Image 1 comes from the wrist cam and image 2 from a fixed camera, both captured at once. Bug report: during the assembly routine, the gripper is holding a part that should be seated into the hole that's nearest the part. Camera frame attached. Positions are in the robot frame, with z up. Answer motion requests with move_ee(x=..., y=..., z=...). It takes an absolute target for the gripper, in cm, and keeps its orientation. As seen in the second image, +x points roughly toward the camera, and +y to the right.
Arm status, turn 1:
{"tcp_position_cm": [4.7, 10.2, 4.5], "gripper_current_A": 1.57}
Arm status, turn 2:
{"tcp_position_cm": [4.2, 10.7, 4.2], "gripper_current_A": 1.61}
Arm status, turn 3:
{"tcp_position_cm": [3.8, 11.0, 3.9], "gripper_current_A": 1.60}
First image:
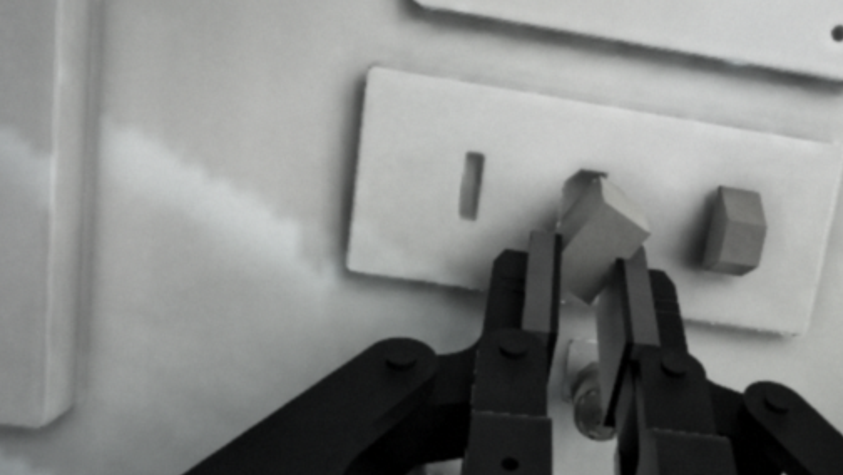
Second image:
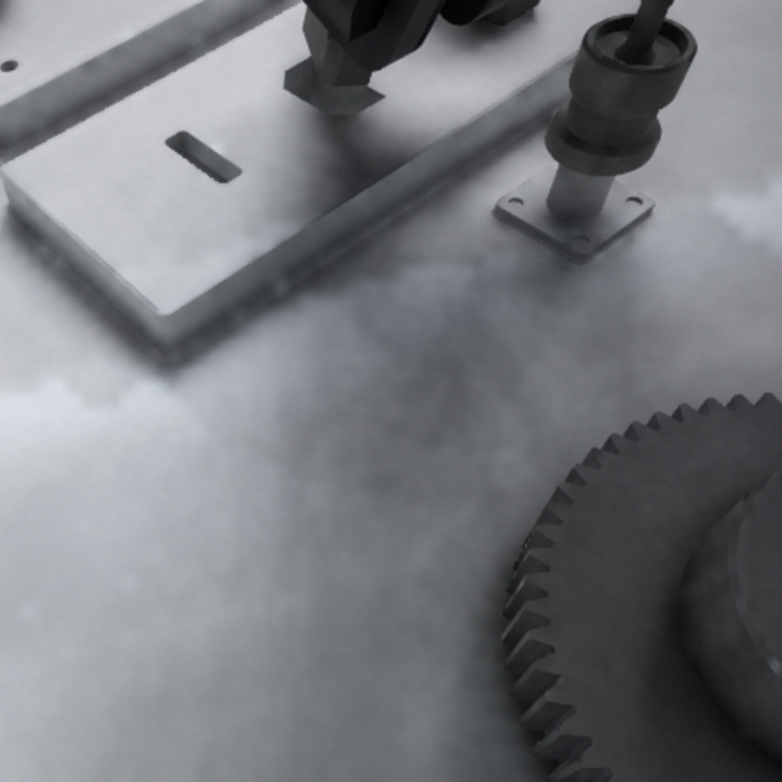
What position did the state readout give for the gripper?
[3.8, 11.0, 3.9]
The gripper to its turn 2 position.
move_ee(x=4.2, y=10.7, z=4.2)
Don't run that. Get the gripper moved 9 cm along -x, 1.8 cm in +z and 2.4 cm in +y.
move_ee(x=-5.2, y=13.4, z=5.7)
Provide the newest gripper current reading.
1.60 A
